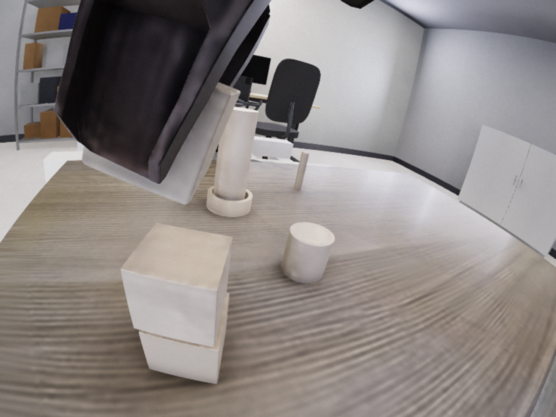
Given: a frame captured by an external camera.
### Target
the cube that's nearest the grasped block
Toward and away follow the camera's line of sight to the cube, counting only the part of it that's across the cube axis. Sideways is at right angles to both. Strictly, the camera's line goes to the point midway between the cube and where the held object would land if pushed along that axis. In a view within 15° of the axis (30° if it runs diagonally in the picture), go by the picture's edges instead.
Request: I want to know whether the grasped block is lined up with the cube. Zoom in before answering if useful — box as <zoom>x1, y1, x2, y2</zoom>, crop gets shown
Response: <zoom>0, 70, 320, 390</zoom>
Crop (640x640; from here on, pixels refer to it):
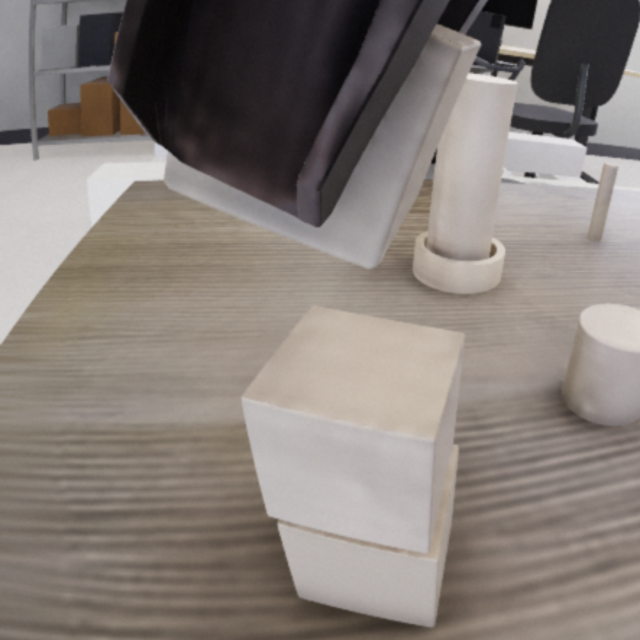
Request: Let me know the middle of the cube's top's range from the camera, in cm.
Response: 8.9 cm
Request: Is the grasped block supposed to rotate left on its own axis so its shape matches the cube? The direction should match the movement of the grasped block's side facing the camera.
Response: yes
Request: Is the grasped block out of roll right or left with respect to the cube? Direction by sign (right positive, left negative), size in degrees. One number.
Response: 4
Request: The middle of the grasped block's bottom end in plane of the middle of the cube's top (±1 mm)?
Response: no
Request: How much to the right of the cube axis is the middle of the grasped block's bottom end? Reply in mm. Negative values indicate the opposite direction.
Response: -9
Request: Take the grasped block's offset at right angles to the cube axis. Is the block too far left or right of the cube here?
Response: left
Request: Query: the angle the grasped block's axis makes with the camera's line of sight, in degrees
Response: 67°
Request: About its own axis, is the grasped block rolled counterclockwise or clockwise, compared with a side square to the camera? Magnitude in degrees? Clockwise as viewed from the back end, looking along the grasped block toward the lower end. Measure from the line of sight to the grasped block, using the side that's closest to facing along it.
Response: clockwise, 16°
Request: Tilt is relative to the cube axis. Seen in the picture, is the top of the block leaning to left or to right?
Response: right
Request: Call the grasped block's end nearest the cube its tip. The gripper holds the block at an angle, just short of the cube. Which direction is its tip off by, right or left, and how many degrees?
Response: Left, 13 degrees
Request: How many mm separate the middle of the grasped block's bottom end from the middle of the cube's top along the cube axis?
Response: 27 mm
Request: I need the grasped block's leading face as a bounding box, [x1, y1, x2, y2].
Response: [155, 135, 417, 275]
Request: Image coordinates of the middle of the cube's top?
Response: (362, 361)
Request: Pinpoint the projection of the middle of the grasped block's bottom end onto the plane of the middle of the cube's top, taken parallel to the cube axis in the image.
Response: (304, 354)
